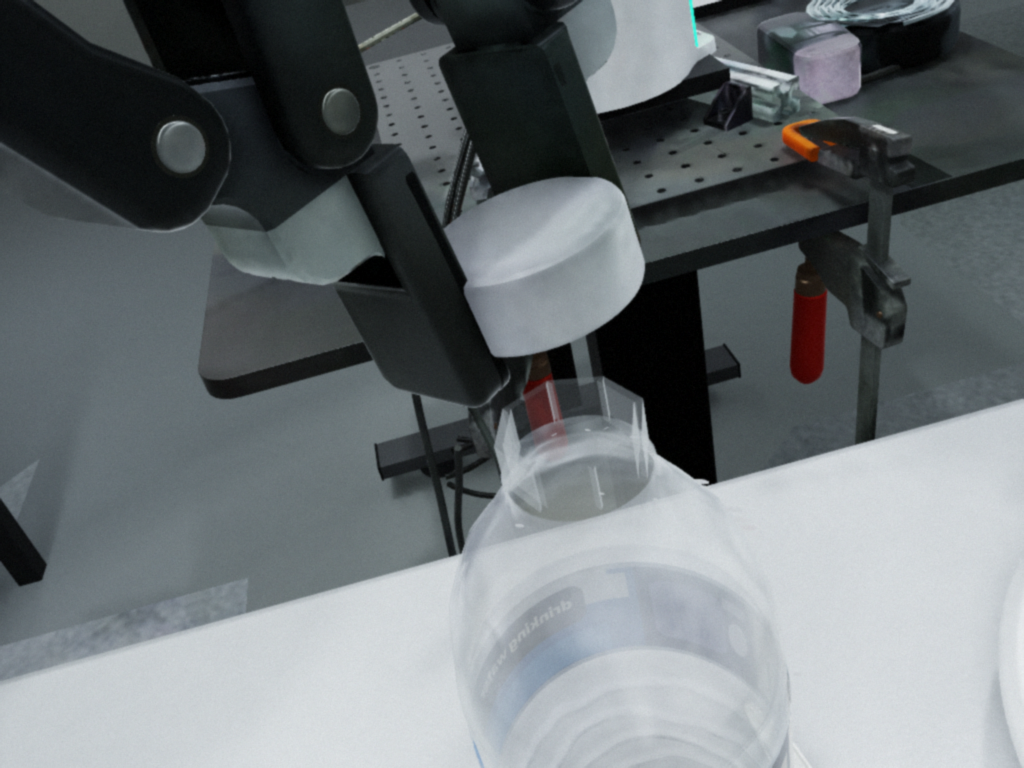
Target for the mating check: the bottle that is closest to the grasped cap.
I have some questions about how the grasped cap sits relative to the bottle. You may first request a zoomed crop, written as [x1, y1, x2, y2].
[370, 160, 780, 570]
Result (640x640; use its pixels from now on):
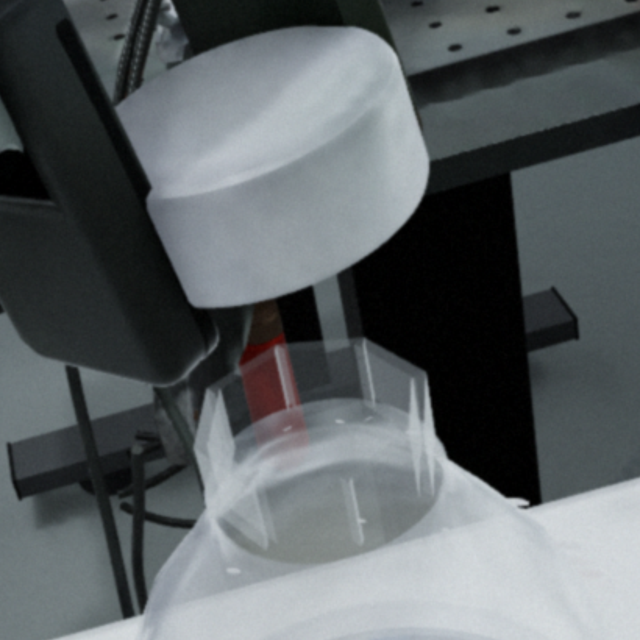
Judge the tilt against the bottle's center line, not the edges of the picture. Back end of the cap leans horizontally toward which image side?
Left
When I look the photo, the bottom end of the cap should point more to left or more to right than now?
left
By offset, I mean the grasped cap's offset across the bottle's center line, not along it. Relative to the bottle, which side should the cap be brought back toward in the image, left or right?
Left
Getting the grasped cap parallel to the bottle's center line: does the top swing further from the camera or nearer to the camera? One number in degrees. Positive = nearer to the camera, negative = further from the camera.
2
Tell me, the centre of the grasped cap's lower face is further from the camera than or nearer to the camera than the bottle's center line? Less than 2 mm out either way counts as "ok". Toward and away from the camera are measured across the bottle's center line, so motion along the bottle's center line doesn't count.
Further
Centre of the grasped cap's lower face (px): (276, 215)
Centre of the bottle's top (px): (309, 410)
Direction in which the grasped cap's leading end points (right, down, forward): [0.34, 0.78, 0.53]
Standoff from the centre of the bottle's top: 21.1 mm
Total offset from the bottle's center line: 2.8 mm
